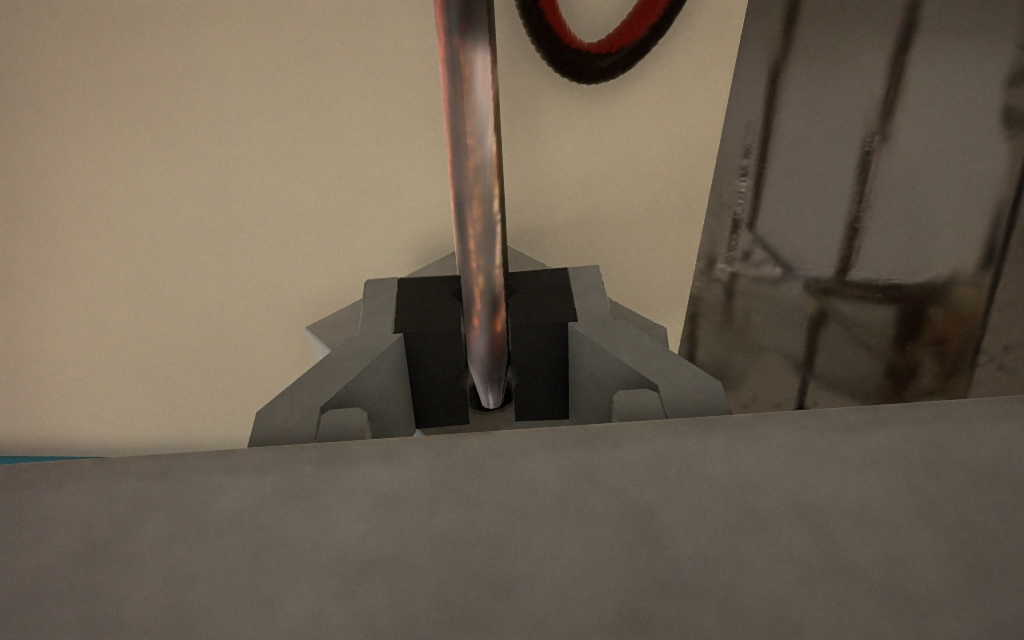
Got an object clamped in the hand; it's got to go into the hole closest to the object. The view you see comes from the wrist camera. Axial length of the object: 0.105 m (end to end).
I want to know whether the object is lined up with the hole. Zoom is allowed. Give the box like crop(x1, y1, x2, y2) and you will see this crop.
crop(330, 280, 640, 590)
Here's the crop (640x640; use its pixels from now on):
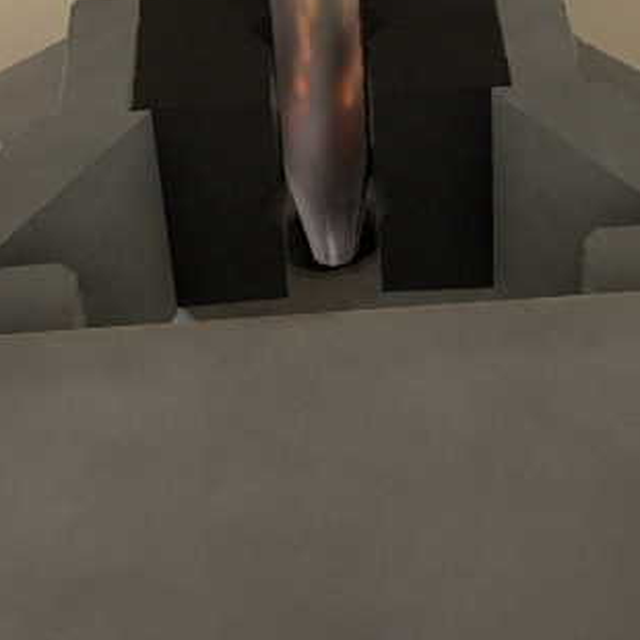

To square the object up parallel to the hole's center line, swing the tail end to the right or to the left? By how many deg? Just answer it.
Left, 9 deg

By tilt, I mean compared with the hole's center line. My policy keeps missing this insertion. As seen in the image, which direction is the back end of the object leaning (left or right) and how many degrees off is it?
Right, 9 degrees

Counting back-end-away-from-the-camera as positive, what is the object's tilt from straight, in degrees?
3 degrees

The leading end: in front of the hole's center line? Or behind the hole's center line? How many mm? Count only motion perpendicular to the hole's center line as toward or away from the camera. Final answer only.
In front, 9.7 mm

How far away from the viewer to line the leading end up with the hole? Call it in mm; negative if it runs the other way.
9.7
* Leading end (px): (335, 253)
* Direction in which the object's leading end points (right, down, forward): [0.05, 0.88, 0.47]
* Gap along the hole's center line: 5.4 mm
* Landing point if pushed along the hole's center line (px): (349, 305)
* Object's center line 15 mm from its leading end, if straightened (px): (293, 100)
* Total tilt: 10 deg
